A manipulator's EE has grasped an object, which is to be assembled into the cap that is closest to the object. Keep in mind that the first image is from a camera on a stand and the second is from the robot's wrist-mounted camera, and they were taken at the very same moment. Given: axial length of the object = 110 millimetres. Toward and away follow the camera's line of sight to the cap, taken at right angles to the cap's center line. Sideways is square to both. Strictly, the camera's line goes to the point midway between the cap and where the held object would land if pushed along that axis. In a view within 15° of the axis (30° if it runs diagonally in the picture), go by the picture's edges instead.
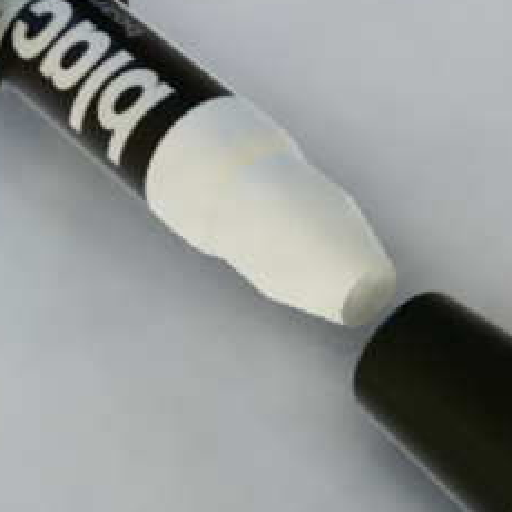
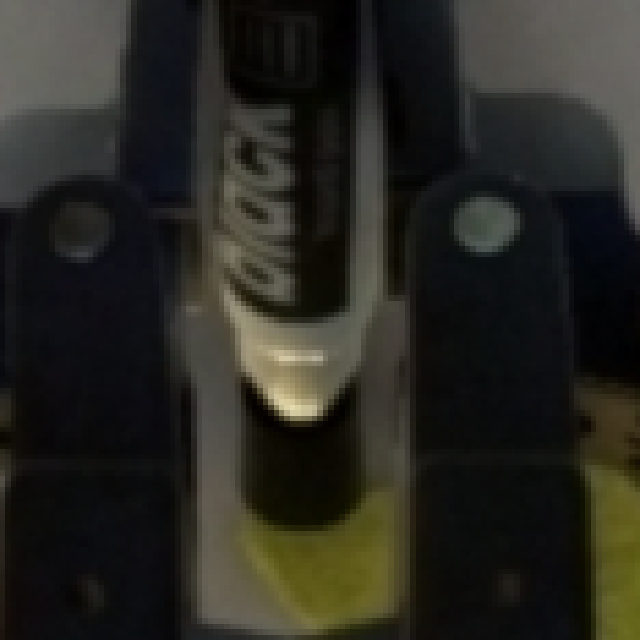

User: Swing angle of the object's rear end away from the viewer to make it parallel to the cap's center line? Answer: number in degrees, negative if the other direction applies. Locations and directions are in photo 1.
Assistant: 1
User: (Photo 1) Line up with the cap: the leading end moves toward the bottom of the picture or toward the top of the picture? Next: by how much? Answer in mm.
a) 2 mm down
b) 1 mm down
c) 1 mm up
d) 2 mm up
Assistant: a
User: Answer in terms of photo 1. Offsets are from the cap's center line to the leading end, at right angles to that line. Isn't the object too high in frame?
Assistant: Yes
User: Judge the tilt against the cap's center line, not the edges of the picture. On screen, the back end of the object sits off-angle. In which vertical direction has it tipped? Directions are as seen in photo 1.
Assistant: Up
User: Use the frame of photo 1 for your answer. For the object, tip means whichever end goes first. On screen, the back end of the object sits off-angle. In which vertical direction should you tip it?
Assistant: Down
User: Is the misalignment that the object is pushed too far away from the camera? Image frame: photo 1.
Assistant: No
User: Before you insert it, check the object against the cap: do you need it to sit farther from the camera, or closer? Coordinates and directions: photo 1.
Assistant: Farther
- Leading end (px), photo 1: [369, 296]
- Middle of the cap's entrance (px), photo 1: [404, 352]
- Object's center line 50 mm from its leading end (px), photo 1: [102, 75]
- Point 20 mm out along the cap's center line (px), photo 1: [281, 256]
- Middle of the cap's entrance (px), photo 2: [299, 387]
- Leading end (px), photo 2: [300, 389]
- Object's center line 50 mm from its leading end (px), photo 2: [298, 137]
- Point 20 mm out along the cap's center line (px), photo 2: [295, 295]
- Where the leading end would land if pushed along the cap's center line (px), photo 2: [301, 414]
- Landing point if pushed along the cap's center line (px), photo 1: [407, 324]
